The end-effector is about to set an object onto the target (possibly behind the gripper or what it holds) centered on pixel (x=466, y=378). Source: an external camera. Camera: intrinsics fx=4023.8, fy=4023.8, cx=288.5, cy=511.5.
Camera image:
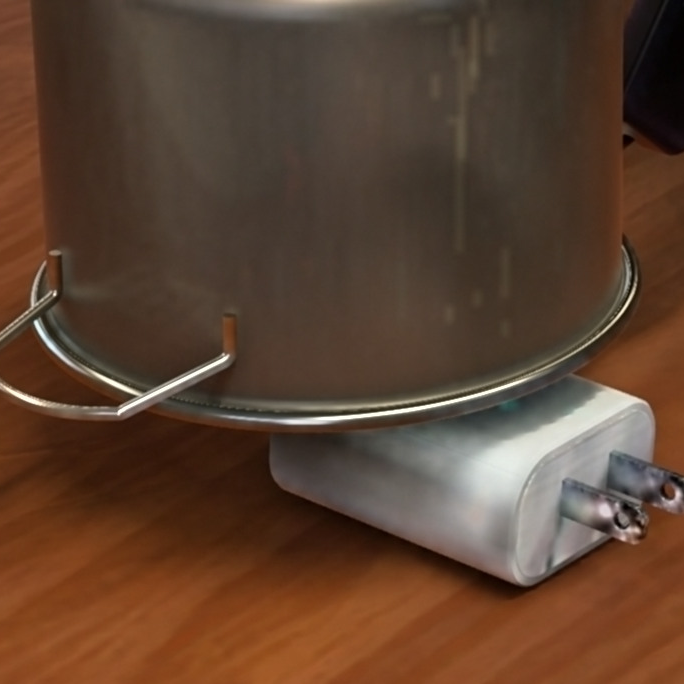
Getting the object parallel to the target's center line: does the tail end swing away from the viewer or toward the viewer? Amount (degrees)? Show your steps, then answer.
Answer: Bottom at (335, 294)
30 mm back along its center line: (329, 119)
If it were straight, that would be at (345, 118)
The difference has a component of 1.1 px toward the viewer
At about 2.46 px/mm, that's 1.1 / 2.46 = 0.4 mm
Its tail end leans asin(0.4 / 30) = 1° that way, so its bottom points away from the viewer
Answer: Away, 1 degree
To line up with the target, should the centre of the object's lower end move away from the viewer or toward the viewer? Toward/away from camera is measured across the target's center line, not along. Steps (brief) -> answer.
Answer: Bottom at (335, 294), target at (466, 378)
Gap along the axis ≈ 6.0 mm
Pushed straight on, it lands at (333, 328)
Its miss has a component of 41.8 px away from the viewer
Scale that way ≈ 2.74 px/mm
Offset = 41.8 / 2.74 = 15.3 mm
Answer: Toward
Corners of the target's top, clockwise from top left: (286, 362), (402, 303), (647, 394), (535, 459)
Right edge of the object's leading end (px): (647, 291)
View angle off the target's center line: 64 degrees
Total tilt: 5 degrees
